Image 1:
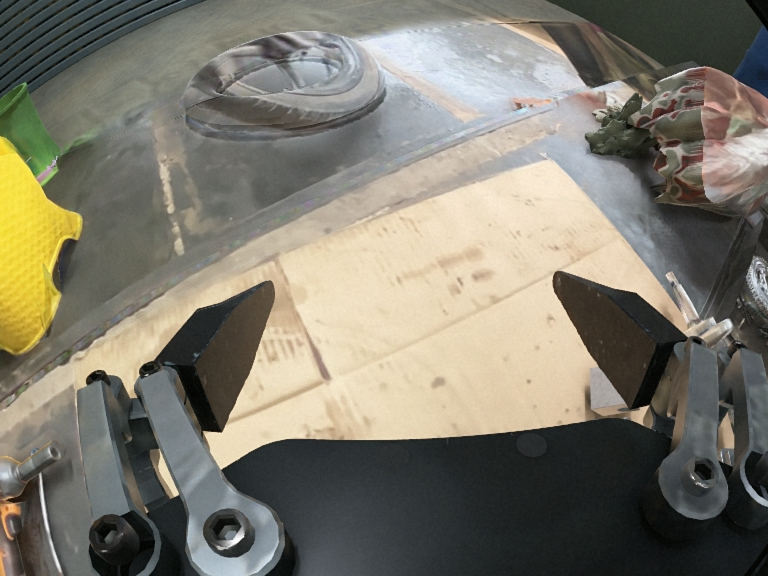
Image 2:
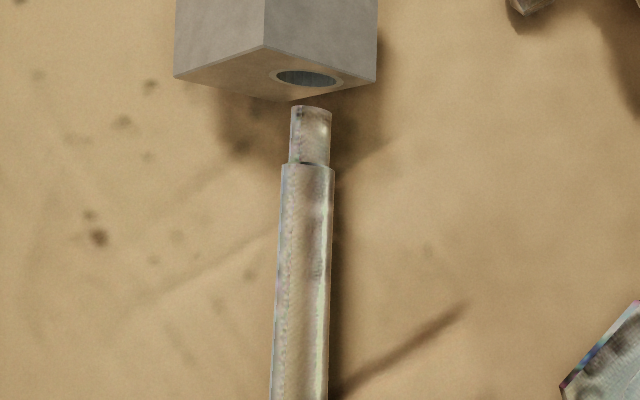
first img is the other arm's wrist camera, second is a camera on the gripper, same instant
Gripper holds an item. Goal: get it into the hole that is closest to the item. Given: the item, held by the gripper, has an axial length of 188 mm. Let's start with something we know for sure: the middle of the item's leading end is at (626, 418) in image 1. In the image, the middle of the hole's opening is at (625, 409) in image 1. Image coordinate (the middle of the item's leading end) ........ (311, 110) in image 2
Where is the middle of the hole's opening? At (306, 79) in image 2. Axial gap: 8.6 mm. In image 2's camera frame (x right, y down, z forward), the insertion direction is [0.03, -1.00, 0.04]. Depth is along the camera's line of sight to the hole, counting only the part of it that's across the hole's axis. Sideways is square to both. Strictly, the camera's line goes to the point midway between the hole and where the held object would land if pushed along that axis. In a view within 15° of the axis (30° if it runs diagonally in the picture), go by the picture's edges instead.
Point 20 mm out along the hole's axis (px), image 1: (625, 429)
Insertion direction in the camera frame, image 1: [0.17, -0.86, 0.49]
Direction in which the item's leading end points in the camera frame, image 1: [0.18, -0.85, 0.50]
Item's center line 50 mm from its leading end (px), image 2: (303, 292)
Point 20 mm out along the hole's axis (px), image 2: (304, 151)
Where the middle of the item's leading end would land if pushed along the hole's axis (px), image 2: (312, 79)
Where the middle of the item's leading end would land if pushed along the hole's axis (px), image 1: (626, 409)
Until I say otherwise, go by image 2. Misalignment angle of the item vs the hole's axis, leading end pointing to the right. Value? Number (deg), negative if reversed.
1
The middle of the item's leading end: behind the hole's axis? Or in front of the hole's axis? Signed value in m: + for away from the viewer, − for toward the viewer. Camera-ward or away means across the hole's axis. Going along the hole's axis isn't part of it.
-0.0002
